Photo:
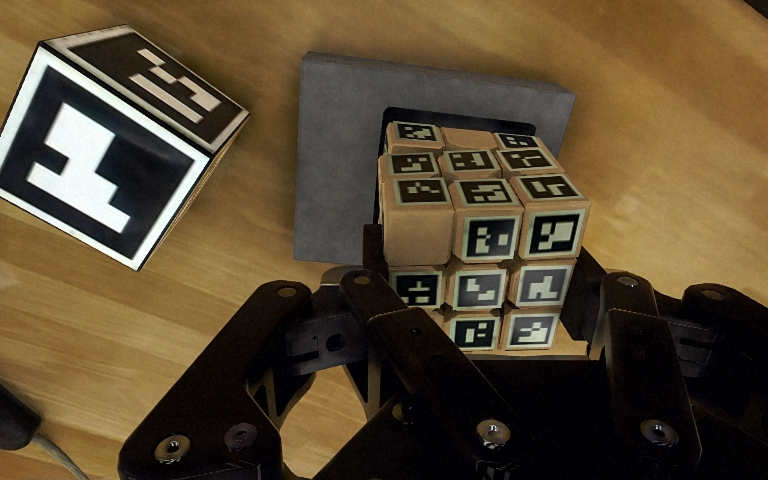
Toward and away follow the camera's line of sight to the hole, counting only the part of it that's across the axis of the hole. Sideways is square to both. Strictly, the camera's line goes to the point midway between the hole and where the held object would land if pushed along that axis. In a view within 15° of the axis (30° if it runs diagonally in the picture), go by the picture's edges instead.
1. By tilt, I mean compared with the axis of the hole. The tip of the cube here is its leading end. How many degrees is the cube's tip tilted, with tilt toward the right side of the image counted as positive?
3.3°
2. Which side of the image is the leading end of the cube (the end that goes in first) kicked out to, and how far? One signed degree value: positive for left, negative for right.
-3.3°
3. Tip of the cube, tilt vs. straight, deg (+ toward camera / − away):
5.5°
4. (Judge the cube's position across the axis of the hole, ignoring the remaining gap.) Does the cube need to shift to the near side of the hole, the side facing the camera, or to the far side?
far
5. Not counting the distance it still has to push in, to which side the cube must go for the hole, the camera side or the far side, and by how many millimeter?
To the far side, 1 mm.
